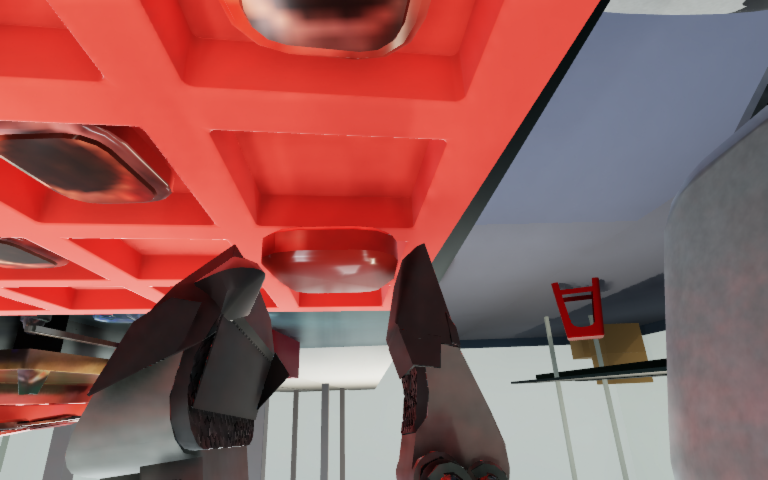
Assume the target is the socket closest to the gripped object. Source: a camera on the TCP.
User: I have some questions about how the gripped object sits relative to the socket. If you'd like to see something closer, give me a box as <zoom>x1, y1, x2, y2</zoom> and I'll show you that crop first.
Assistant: <zoom>90, 0, 480, 390</zoom>
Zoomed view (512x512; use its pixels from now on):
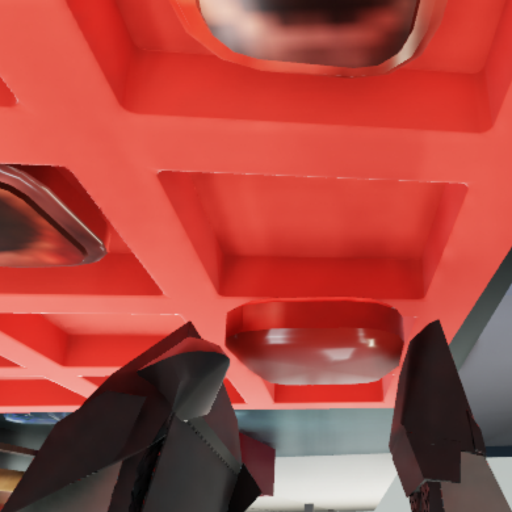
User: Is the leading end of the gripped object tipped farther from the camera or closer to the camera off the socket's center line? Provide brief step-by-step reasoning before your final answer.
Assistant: Leading end at (320, 323)
10 mm back along its center line: (319, 371)
If it were straight, that would be at (319, 371)
The difference has a component of 0.6 px farther from the camera
At about 1.31 px/mm, that's 0.6 / 1.31 = 0.5 mm
Its rear end leans asin(0.5 / 10) = 3° that way, so its leading end points closer to the camera
Answer: Closer
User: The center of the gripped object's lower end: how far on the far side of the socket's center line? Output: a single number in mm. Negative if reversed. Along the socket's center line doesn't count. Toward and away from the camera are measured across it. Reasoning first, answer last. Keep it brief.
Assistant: Leading end at (320, 323), socket at (321, 251)
Gap along the axis ≈ 15.0 mm
Pushed straight in, it lands at (320, 257)
Its miss has a component of 5.8 px farther from the camera
Scale that way ≈ 2.17 px/mm
Offset = 5.8 / 2.17 = 2.7 mm
Answer: +2.7
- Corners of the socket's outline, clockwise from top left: (154, 172), (475, 181), (424, 300), (217, 299)
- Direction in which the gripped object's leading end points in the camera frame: [-0.03, -0.95, 0.31]
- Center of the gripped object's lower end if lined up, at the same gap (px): (321, 318)
